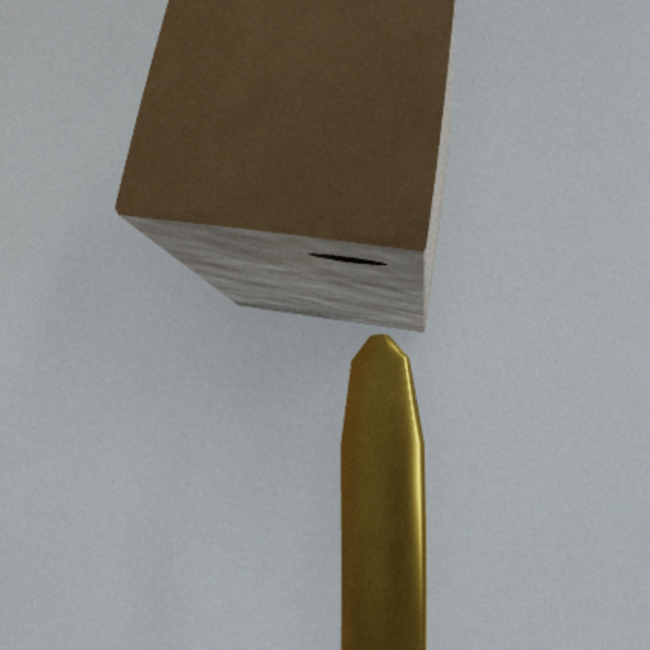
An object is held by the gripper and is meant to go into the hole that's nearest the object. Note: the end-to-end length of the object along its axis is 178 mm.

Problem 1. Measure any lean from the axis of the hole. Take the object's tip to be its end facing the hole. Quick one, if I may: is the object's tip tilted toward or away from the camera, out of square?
Away

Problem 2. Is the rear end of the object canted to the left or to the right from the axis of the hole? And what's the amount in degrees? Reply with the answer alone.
11 degrees right

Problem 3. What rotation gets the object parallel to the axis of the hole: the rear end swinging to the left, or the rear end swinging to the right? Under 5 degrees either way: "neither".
left

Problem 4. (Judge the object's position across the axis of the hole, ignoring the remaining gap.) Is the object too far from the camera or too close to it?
Too close to the camera, by 6.2 mm.

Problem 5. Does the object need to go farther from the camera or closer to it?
Farther from the camera, by 6.2 mm.
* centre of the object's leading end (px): (379, 335)
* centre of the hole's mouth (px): (347, 259)
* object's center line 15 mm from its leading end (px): (383, 517)
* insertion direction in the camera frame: [0.17, -0.97, 0.15]
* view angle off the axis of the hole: 77 degrees
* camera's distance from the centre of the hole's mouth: 6.8 cm
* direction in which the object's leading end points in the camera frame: [-0.01, -0.98, 0.21]
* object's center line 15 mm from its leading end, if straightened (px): (348, 514)
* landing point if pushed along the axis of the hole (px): (392, 250)
